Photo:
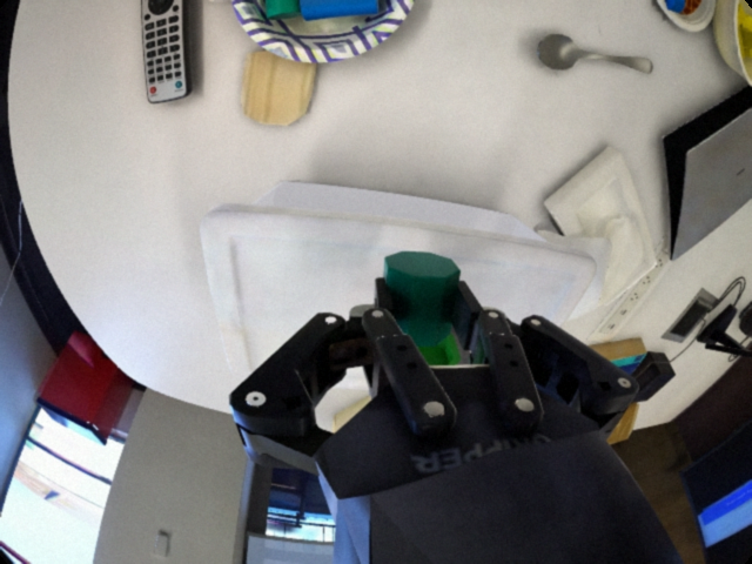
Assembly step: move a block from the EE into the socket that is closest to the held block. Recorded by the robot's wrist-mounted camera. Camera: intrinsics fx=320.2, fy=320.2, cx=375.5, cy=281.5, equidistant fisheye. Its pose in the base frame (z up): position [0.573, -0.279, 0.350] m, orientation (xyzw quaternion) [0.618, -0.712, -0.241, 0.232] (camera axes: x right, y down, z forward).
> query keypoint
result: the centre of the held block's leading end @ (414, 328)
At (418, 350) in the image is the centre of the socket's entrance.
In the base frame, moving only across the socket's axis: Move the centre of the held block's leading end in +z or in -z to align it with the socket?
+z

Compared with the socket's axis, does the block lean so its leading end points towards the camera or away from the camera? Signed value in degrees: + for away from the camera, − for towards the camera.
-15

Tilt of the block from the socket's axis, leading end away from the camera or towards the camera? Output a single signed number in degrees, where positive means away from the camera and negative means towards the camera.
-15

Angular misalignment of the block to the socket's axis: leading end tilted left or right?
Left

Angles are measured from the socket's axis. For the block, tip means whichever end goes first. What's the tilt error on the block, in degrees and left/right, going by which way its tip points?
2° left

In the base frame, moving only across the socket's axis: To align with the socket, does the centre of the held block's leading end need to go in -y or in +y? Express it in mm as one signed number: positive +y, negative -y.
-2.7

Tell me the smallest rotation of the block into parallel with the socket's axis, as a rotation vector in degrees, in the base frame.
[-2, -15, 5]

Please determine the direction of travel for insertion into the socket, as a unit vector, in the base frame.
[-0.99, 0.10, 0.00]

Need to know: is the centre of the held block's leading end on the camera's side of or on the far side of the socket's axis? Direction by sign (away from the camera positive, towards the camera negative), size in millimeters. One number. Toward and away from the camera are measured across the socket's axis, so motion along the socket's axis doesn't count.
3.8

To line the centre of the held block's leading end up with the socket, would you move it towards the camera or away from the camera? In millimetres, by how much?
3.8 mm towards
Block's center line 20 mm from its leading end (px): (418, 297)
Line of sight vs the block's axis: 58°
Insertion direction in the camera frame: [0.03, 0.78, 0.63]
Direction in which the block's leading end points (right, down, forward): [-0.05, 0.91, 0.41]
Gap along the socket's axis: 14.6 mm
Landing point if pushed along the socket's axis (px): (413, 344)
